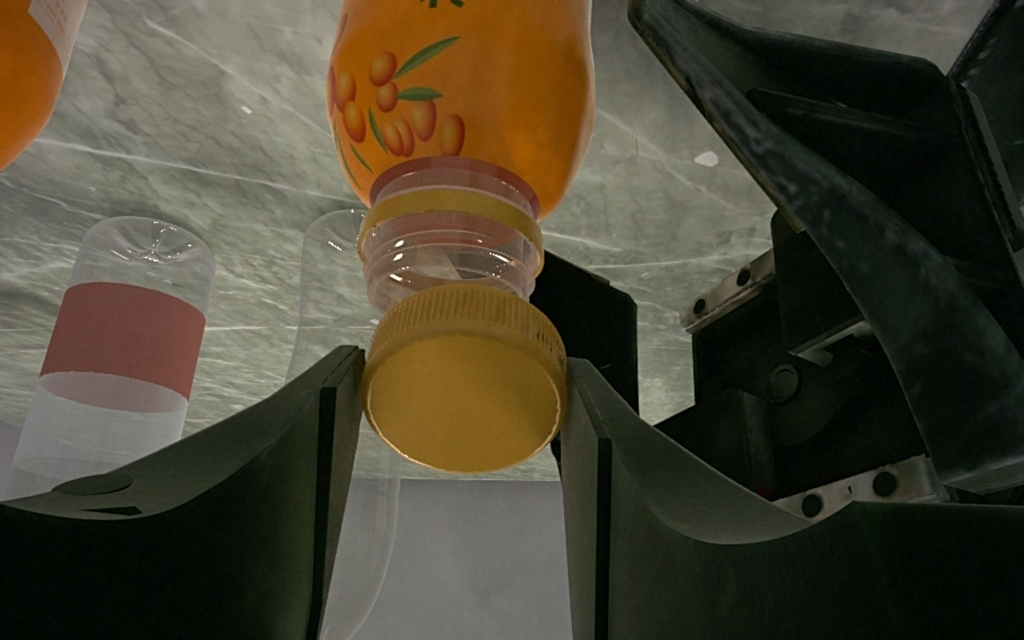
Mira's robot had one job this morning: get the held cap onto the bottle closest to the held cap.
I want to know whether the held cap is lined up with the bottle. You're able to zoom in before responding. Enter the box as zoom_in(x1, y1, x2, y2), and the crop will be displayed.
zoom_in(360, 220, 730, 590)
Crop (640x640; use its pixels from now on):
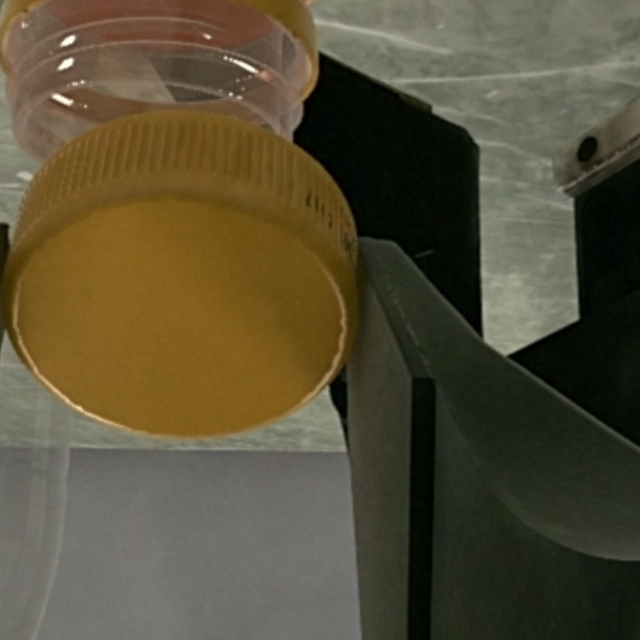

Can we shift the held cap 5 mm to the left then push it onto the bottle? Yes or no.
No. Tilt the held cap's back end 2.0 degrees to the right and 29.0 degrees further from the camera, pivoting on its leading end. Then make that move, and push it straight on.
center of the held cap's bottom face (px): (186, 249)
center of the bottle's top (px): (152, 143)
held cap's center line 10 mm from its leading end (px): (180, 308)
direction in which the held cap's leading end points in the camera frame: [0.02, -0.61, 0.79]
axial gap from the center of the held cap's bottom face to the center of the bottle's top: 14 mm
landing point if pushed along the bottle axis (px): (192, 144)
